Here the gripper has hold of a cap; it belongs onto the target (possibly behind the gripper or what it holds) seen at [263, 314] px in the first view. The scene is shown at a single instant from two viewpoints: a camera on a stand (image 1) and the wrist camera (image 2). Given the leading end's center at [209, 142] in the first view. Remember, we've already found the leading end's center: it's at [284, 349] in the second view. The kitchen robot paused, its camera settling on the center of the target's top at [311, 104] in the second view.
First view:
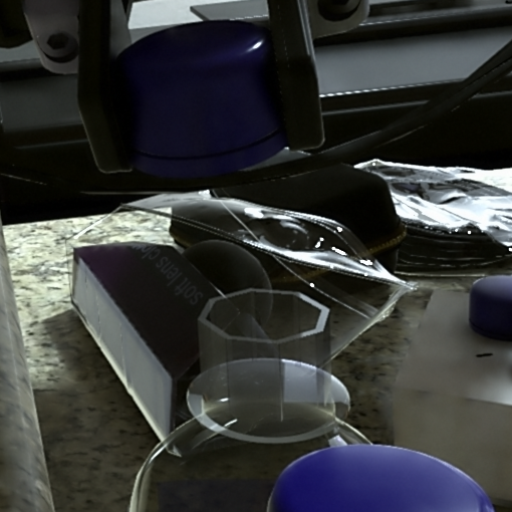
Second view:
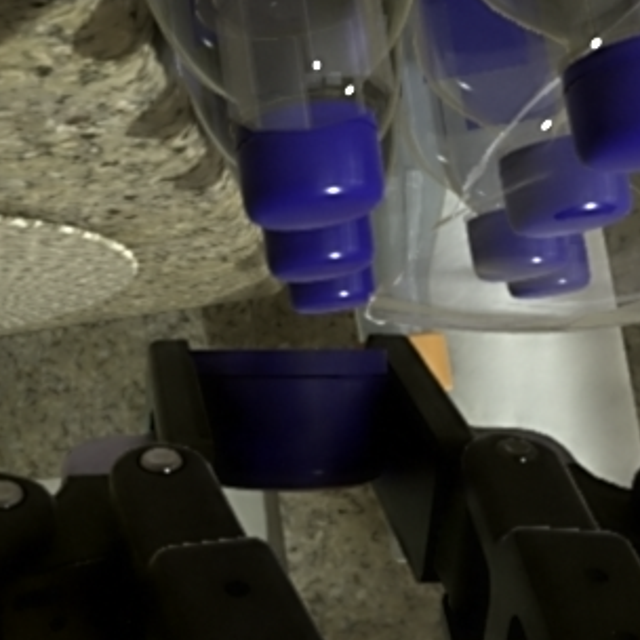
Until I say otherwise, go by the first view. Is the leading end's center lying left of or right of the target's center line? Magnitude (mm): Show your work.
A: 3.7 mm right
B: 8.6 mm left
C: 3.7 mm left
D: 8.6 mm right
Leading end at [209, 142], target at [263, 314]
Gap along the axis ≈ 36.9 mm
Pushed straight on, it lands at [218, 323]
Its miss has a component of 45.0 px left
Scale that way ≈ 5.23 px/mm
Offset = 45.0 / 5.23 = 8.6 mm
Answer: B
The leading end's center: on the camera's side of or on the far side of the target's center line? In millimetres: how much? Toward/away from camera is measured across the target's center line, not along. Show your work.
The first view: leading end at [209, 142], target at [263, 314]
The second view: leading end at [284, 349], target at [311, 104]
Let g be the gap along the axis, d the offset away from the first view's camera, and s the offset to the right in the first view
s ≈ -8.6 mm
In the first view it looks 31.7 mm out along the axis: 0.91 g + 0.42 d + 0.01 s = 31.7
In the second view it looks 35.5 mm out along the axis: 0.95 g - 0.3 d + 0.07 s = 35.5
Solving: g = 36.8 mm, d = -4.0 mm
Answer: Camera's side, 4.0 mm
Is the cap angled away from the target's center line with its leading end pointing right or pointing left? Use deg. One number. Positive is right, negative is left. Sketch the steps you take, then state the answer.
Leading end at [209, 142]
20 mm back along its center line: [191, 41]
If it were straight, that would be at [203, 36]
The difference has a component of 11.9 px left
At about 5.6 px/mm, that's 11.9 / 5.6 = 2.1 mm
Its tail end leans asin(2.1 / 20) = 6° that way, so its leading end points right
Answer: 6
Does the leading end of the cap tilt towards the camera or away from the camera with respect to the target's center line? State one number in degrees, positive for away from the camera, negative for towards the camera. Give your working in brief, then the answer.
If it were straight, the cap would be seen about 74° from end-on
It's seen about 67° from end-on
Its tail end leans 74 - 67 = 7° towards the camera, so its leading end points away from the camera
Answer: 7
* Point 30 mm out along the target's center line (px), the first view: [257, 169]
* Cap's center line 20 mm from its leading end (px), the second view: [285, 481]
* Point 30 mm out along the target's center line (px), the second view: [339, 294]
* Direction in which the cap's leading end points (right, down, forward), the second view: [0.00, -1.00, 0.04]
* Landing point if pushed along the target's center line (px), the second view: [253, 117]
